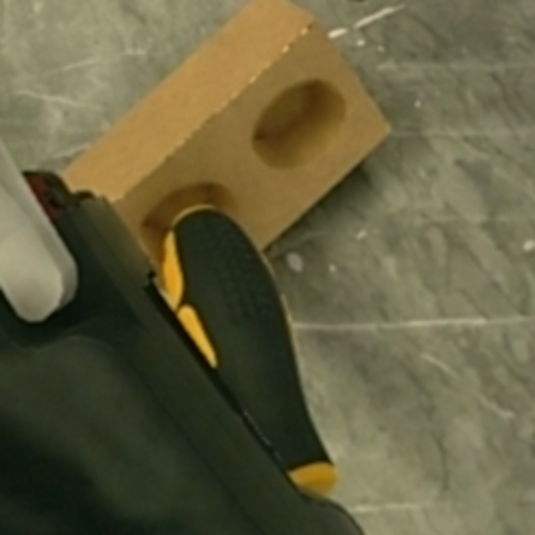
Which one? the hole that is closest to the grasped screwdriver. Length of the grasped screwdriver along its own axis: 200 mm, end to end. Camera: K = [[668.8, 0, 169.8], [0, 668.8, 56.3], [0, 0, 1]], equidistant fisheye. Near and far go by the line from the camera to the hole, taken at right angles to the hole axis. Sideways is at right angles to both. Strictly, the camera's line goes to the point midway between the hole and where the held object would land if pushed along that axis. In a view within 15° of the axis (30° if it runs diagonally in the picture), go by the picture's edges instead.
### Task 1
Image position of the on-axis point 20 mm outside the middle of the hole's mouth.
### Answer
(212, 260)
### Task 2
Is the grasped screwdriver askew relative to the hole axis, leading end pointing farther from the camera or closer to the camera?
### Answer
closer
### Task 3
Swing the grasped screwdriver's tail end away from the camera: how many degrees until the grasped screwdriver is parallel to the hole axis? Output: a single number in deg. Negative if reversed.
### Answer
-3
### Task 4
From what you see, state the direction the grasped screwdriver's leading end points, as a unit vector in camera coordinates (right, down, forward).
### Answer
[-0.23, -0.49, 0.84]
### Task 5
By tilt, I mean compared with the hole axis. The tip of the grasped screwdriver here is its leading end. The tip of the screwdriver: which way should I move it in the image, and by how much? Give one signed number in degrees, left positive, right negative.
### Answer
8°
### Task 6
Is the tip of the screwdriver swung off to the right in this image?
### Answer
Yes.
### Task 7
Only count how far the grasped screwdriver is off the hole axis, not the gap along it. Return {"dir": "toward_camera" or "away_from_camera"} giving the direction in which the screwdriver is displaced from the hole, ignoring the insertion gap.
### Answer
{"dir": "toward_camera"}
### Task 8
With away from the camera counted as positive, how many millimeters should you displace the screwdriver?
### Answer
2 mm
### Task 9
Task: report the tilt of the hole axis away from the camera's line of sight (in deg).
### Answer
43°
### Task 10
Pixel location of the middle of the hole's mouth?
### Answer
(189, 224)
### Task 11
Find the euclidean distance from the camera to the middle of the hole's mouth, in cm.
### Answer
22.9 cm
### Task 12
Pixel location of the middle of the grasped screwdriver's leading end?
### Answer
(195, 222)
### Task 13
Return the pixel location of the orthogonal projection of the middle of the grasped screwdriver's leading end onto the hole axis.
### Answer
(193, 229)
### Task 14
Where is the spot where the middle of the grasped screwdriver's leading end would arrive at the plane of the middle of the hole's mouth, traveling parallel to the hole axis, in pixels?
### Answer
(192, 217)
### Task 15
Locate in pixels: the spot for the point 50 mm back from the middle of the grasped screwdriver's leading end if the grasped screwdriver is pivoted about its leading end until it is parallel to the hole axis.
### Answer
(260, 323)
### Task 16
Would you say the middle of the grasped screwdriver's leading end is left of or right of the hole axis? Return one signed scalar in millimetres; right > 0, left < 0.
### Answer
+2
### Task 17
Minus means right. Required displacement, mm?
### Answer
2 mm
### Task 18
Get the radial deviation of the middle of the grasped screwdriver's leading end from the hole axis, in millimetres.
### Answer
3 mm
